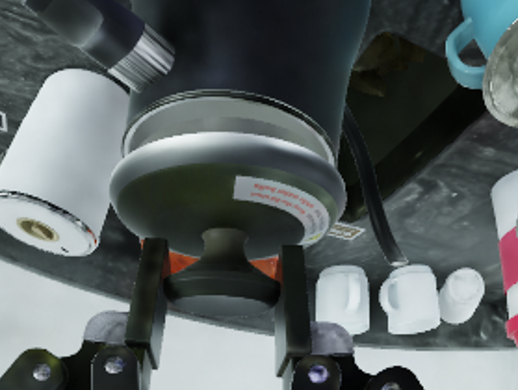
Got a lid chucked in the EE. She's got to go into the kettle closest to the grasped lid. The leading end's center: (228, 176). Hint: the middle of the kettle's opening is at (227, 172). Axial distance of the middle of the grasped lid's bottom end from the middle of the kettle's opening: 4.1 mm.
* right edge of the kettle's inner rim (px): (327, 184)
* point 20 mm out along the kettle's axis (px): (220, 219)
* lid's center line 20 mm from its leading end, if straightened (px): (221, 225)
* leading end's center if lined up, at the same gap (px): (226, 181)
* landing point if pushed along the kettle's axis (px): (229, 167)
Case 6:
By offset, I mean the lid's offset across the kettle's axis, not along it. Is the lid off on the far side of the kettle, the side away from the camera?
No
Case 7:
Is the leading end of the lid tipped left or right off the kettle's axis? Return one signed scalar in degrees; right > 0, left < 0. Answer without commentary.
-4.2
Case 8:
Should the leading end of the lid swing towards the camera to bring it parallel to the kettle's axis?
no
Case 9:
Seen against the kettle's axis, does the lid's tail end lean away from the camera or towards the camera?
away
